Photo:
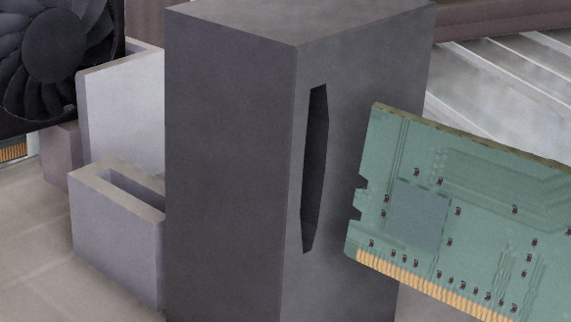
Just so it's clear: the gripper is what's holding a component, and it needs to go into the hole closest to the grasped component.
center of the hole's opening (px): x=314, y=172
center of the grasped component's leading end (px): x=357, y=181
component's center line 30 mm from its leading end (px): x=532, y=253
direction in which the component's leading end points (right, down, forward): [-0.71, -0.36, 0.61]
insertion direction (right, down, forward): [-0.58, -0.33, 0.74]
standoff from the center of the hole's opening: 7.4 mm
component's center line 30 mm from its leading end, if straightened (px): x=521, y=250
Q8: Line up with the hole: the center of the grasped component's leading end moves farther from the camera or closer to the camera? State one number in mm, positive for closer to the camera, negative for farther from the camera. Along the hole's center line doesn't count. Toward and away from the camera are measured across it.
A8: +2.5
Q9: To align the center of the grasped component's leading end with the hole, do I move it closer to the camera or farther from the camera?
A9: closer
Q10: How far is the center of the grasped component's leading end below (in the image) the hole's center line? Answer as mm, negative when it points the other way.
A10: -1.5
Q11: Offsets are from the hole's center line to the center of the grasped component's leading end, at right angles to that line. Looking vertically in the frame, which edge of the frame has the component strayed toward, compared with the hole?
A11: The top edge
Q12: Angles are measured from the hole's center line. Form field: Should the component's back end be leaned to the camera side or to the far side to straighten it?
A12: The back end should be leaned 11° to the camera side.
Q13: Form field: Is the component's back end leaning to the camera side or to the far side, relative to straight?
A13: The back end leans 11° to the far side.
